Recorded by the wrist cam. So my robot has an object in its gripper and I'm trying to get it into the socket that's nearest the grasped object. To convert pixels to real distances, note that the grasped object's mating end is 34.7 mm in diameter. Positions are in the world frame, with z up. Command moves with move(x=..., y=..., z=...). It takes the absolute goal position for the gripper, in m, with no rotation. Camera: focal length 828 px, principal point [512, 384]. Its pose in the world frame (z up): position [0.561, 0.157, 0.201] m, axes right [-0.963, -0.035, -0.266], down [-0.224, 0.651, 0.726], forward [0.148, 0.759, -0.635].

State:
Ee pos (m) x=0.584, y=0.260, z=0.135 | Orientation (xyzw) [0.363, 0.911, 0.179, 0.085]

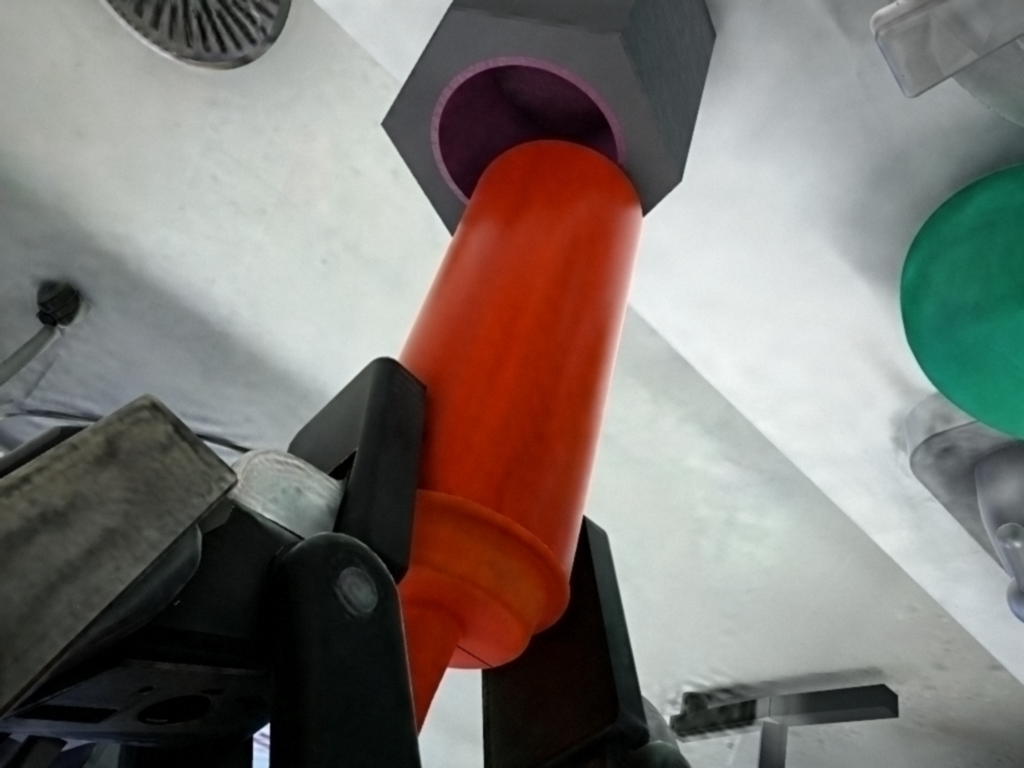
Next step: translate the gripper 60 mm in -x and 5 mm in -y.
move(x=0.524, y=0.255, z=0.135)
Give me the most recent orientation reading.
[0.363, 0.911, 0.179, 0.085]
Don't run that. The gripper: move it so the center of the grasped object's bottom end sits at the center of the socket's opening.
move(x=0.592, y=0.250, z=0.131)
